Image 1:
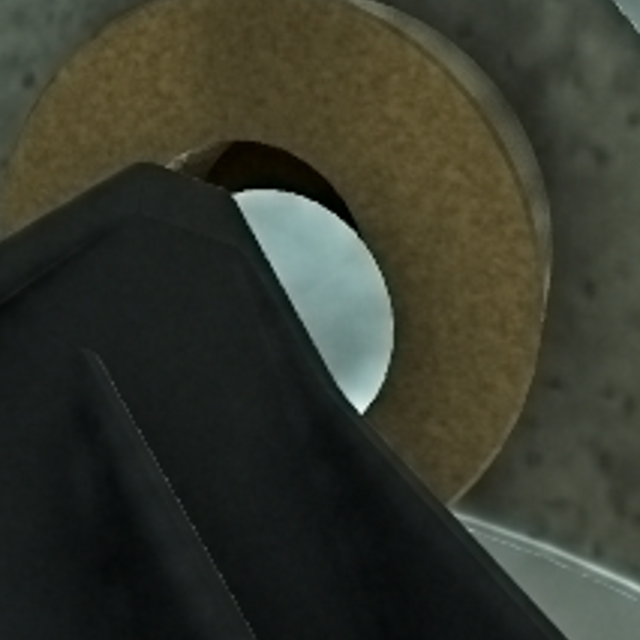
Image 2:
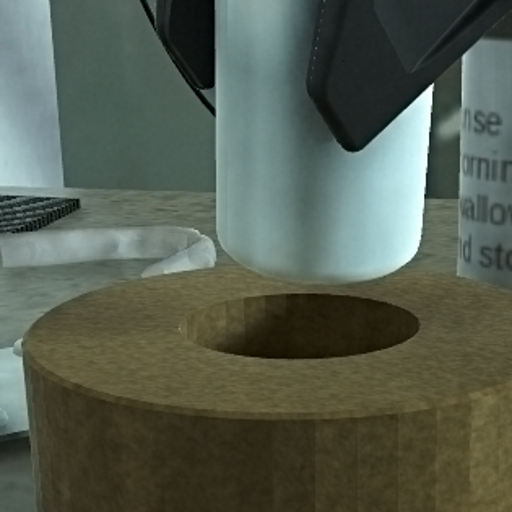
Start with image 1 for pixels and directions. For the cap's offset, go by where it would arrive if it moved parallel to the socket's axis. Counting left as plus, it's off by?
-8.7 mm
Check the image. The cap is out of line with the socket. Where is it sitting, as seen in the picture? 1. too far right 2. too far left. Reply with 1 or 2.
1
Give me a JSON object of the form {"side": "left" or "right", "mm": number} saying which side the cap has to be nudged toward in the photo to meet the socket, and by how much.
{"side": "left", "mm": 8.7}
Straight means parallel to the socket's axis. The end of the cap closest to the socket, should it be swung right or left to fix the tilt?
It should be swung left.
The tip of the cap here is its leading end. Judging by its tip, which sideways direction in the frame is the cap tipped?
Right
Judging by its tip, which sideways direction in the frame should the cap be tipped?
Left
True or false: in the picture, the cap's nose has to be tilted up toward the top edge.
False
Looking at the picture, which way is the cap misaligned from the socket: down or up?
Down
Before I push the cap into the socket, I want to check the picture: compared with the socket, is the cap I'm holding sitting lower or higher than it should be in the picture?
lower
